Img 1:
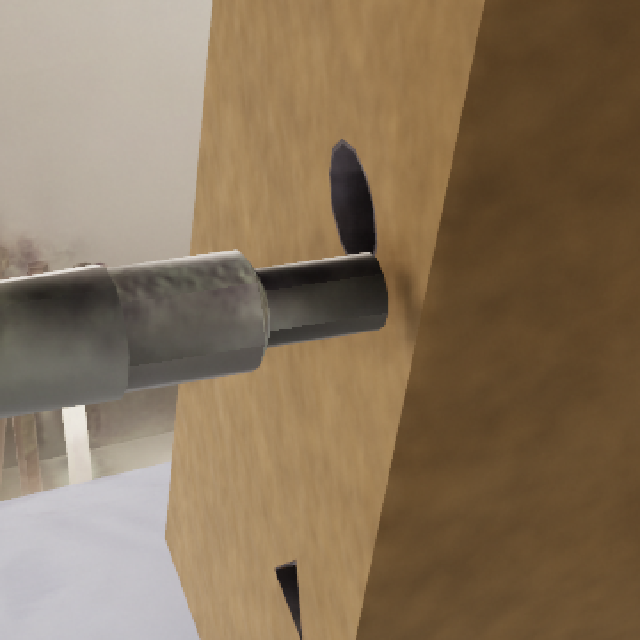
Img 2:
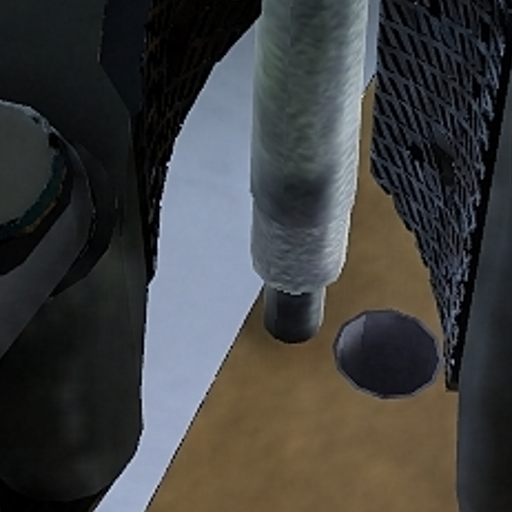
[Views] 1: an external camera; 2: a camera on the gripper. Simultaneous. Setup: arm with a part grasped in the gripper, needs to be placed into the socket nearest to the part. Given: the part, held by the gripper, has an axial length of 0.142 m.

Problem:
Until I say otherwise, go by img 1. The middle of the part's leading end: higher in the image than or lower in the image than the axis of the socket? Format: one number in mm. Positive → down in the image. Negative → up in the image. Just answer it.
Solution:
6.7
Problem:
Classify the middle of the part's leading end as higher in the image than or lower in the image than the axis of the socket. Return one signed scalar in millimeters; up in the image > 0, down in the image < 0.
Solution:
-6.7
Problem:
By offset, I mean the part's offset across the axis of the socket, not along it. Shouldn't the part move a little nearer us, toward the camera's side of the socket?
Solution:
No
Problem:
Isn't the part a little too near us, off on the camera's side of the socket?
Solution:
Yes
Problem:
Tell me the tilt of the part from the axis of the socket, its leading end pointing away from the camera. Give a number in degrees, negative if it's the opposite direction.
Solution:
3
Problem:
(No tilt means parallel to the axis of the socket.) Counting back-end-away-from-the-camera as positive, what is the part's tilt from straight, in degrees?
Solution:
-3 degrees
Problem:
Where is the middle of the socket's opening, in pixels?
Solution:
(352, 208)
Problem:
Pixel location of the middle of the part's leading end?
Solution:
(373, 291)
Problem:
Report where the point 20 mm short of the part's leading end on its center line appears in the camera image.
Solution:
(118, 329)
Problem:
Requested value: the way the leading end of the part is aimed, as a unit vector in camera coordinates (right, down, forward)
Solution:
[0.91, -0.12, 0.40]
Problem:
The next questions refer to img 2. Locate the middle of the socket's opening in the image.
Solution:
(387, 353)
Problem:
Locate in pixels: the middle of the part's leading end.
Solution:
(292, 319)
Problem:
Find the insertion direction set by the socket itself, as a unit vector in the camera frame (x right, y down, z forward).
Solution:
[-0.06, 0.78, 0.63]
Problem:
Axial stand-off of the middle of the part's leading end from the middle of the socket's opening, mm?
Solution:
1.9 mm
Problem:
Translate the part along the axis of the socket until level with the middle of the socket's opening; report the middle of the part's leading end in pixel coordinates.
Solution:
(291, 330)
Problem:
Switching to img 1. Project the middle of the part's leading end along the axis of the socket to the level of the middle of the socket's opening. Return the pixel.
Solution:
(396, 286)
